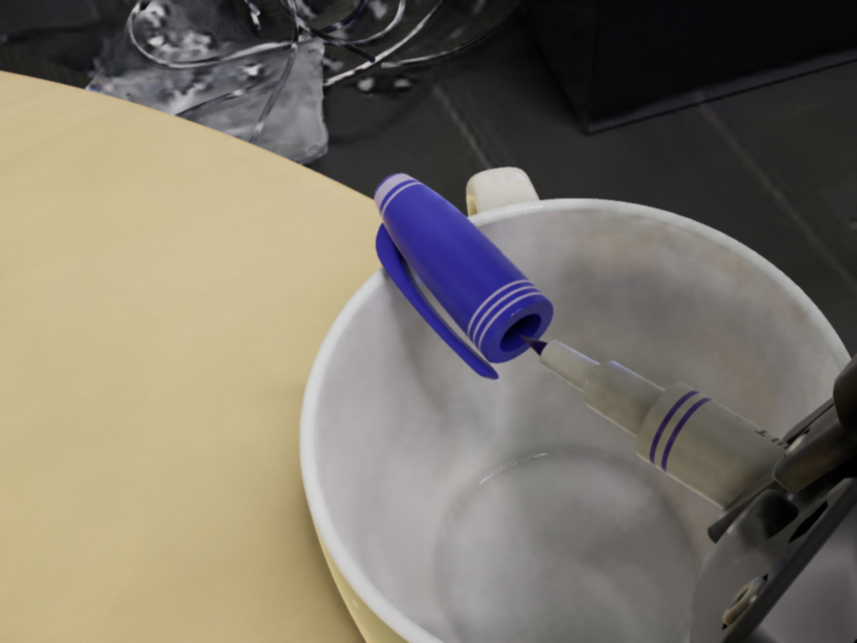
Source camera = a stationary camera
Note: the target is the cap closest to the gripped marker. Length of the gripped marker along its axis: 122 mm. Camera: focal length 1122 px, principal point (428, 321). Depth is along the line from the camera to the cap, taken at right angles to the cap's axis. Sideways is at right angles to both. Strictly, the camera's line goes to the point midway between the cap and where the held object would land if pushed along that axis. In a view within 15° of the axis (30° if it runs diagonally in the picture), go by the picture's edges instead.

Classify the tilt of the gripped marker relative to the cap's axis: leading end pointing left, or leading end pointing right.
Left
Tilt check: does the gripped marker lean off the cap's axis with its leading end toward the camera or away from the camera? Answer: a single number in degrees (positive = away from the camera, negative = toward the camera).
4
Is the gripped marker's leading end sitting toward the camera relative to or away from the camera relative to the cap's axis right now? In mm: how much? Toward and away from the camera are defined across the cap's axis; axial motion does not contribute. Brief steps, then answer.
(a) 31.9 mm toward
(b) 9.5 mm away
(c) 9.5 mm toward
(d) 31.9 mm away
Leading end at (518, 334), cap at (520, 332)
Gap along the axis ≈ 4.3 mm
Pushed straight in, it lands at (505, 319)
Its miss has a component of 19.8 px toward the camera
Scale that way ≈ 2.09 px/mm
Offset = 19.8 / 2.09 = 9.5 mm
Answer: c
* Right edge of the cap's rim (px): (540, 315)
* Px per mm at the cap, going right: 4.7
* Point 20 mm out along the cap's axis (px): (580, 399)
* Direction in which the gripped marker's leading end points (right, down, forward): [-0.71, -0.45, 0.54]
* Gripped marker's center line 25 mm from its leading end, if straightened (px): (597, 422)
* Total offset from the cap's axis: 9.5 mm
